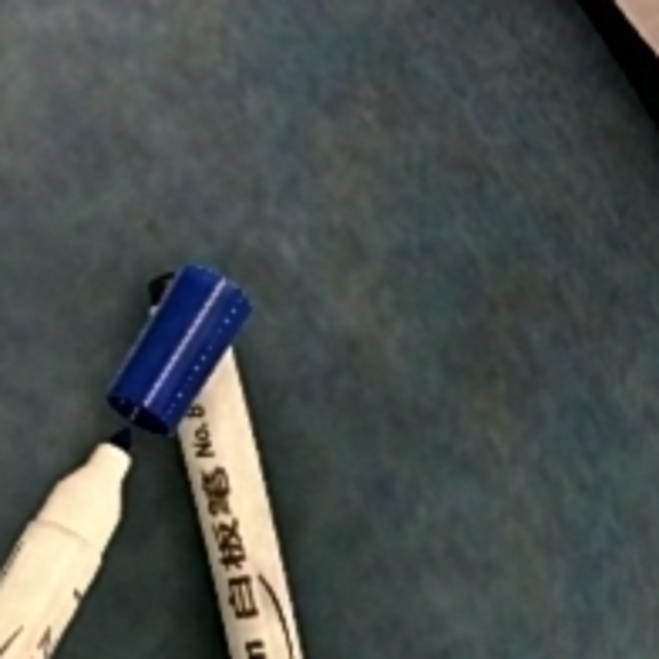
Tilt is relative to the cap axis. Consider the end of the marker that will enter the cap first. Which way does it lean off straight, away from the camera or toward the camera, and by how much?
Away from the camera, 12°
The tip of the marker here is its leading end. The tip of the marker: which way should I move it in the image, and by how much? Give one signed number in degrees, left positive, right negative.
-2°
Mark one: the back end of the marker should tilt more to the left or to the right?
left
